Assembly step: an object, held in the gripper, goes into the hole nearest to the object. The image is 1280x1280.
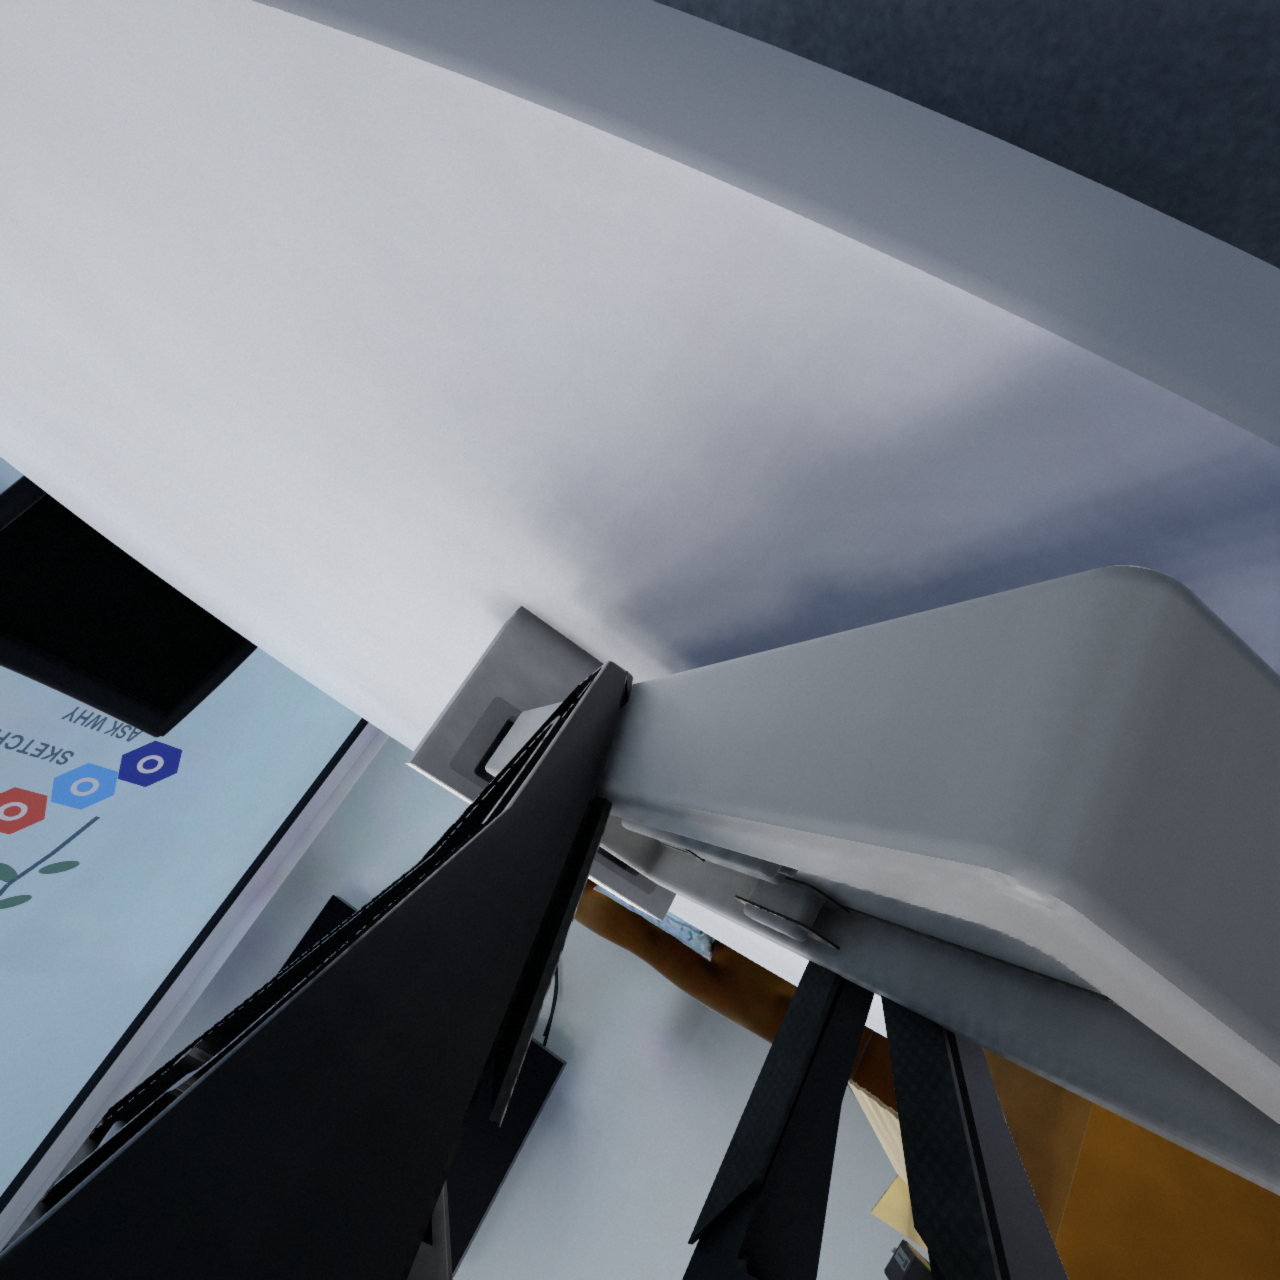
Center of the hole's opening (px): [574, 796]
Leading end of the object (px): [591, 799]
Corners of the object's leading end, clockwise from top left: [523, 710], [690, 826], [658, 885], [482, 769]
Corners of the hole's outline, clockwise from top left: [511, 714], [668, 819], [636, 877], [472, 772]
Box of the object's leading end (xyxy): [482, 710, 690, 885]
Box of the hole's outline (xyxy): [472, 714, 668, 877]
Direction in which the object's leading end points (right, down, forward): [-0.35, 0.14, 0.93]
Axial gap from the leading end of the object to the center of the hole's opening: 27 mm
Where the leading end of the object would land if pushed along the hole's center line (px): [565, 795]
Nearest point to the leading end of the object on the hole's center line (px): [602, 800]
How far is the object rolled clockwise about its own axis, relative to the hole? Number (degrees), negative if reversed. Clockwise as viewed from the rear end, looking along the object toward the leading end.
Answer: 1
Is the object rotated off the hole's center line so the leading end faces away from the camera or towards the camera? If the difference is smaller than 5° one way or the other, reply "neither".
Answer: neither
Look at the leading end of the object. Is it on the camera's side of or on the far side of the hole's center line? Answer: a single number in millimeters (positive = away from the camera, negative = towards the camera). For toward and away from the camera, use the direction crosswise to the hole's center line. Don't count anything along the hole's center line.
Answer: -3
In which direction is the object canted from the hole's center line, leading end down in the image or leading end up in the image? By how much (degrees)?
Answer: 2° up
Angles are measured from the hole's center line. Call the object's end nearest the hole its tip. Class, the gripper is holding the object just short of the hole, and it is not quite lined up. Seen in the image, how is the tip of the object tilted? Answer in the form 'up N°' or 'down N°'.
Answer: up 2°
